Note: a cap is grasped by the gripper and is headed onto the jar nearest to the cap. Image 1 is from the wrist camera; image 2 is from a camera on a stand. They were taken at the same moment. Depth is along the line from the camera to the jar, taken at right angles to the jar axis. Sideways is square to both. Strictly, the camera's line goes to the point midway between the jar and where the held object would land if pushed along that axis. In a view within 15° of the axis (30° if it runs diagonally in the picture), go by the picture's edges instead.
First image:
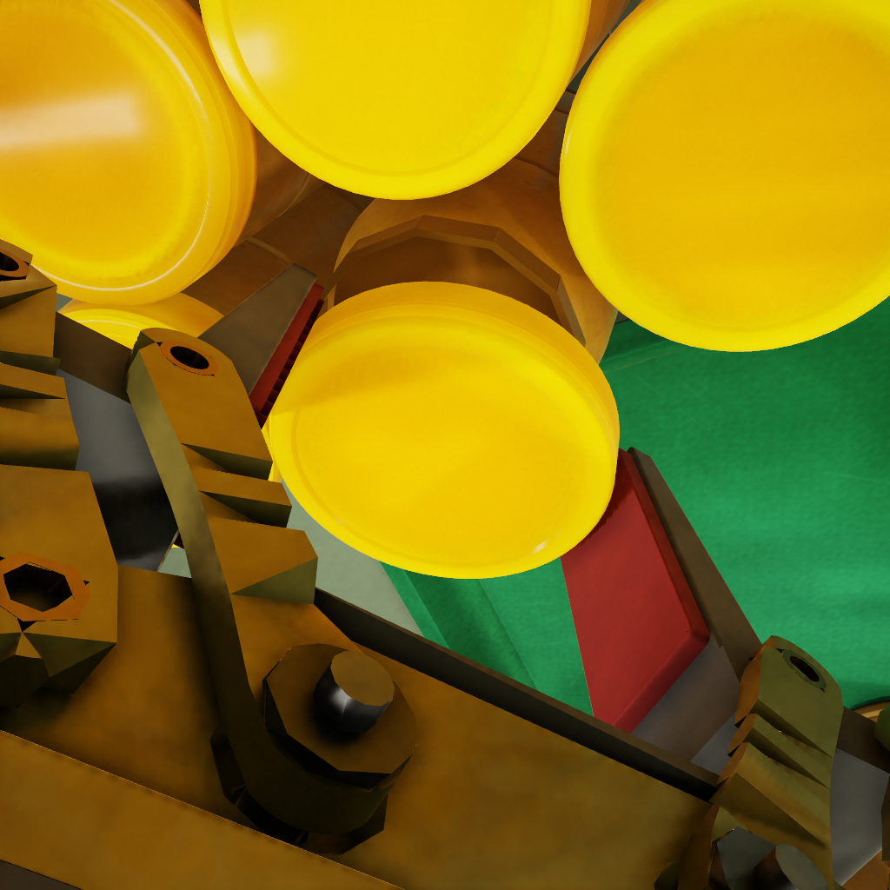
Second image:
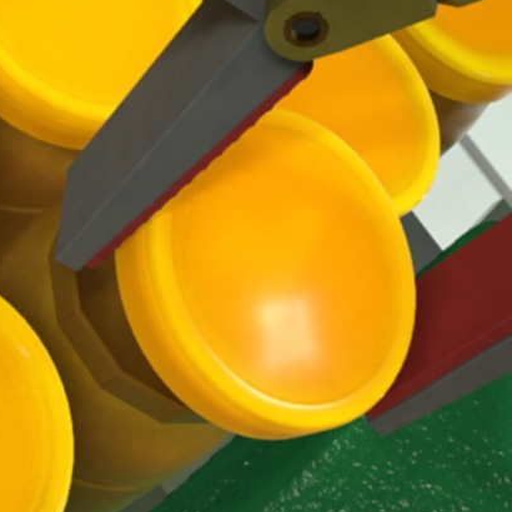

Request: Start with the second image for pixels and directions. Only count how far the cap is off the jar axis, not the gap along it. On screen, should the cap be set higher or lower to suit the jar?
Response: higher
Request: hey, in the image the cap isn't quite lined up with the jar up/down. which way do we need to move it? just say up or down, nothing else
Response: up
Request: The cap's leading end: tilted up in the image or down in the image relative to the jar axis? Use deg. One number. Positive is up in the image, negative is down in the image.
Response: 8
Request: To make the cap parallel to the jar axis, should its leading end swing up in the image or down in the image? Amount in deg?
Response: Down, 8°
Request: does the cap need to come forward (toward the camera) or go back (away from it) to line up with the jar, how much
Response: forward, 2 mm
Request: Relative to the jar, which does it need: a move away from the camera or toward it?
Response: toward
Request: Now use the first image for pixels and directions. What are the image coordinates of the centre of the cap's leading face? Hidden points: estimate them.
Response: x=447, y=428
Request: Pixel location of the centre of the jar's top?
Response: x=439, y=365
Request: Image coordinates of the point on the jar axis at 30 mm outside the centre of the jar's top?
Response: x=399, y=456
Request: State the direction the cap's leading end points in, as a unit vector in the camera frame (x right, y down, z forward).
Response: [0.17, -0.67, 0.73]
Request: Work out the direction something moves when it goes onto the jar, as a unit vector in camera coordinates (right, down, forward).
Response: [0.21, -0.55, 0.81]
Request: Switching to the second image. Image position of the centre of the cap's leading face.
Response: x=255, y=273
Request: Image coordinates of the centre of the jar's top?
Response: x=188, y=280
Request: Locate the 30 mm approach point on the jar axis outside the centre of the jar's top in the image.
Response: x=279, y=217
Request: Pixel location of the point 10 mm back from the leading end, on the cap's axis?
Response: x=290, y=260
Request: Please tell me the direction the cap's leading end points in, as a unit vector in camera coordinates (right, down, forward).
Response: [-0.46, 0.30, 0.83]
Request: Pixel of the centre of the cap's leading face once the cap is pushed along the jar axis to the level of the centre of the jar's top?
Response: x=214, y=300
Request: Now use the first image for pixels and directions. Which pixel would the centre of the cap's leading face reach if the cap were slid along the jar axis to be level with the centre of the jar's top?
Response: x=462, y=388
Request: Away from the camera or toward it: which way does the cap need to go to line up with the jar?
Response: toward
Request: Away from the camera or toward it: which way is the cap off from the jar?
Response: away
